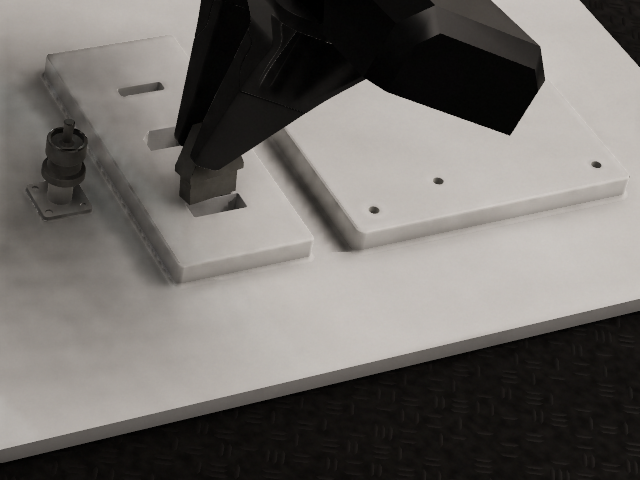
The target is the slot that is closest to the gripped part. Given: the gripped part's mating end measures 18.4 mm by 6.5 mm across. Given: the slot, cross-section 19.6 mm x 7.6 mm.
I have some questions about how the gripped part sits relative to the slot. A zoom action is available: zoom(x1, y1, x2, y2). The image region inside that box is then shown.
zoom(130, 120, 290, 280)
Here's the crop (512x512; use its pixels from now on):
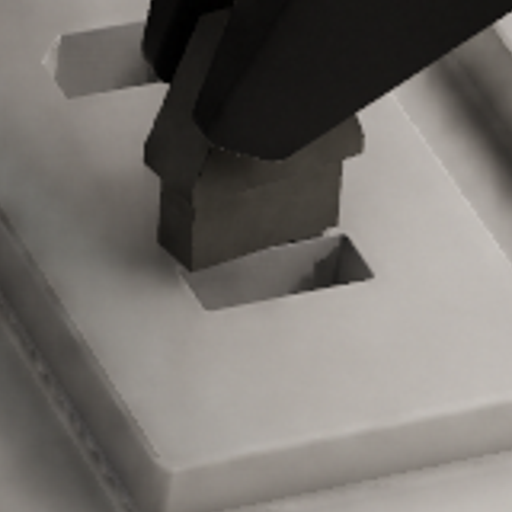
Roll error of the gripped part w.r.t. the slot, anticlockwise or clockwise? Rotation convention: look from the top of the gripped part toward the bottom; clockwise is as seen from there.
Anticlockwise
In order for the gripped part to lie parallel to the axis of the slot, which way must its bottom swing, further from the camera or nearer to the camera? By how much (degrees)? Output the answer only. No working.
Further, 5°
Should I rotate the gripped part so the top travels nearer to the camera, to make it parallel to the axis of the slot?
Yes
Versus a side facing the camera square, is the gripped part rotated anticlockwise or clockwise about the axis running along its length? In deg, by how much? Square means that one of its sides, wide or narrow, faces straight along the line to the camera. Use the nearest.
Anticlockwise, 36°
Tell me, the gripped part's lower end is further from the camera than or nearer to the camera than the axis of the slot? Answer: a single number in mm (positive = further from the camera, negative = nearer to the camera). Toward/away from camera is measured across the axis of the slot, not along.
3.9
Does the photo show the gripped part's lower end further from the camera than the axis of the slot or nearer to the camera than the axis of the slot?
Further
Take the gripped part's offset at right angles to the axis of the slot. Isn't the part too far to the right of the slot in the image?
No
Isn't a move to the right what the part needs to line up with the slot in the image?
Yes
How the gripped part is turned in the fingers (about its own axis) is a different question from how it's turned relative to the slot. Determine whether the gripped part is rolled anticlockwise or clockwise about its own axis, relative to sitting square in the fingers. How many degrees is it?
Anticlockwise, 9°
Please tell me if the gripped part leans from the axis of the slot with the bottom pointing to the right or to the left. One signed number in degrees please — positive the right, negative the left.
5
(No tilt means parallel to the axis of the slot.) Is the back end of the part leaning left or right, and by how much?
Left, 5°
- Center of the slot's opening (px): x=276, y=271
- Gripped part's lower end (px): x=247, y=233
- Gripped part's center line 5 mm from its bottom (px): x=250, y=194
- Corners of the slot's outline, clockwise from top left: x=176, y=265, x=345, y=232, x=376, y=277, x=206, y=311
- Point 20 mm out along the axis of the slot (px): x=302, y=122
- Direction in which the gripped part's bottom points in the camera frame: [-0.09, 0.82, 0.57]
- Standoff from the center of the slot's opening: 1.1 mm
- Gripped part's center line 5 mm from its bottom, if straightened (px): x=254, y=197
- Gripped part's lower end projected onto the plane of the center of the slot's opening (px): x=246, y=241
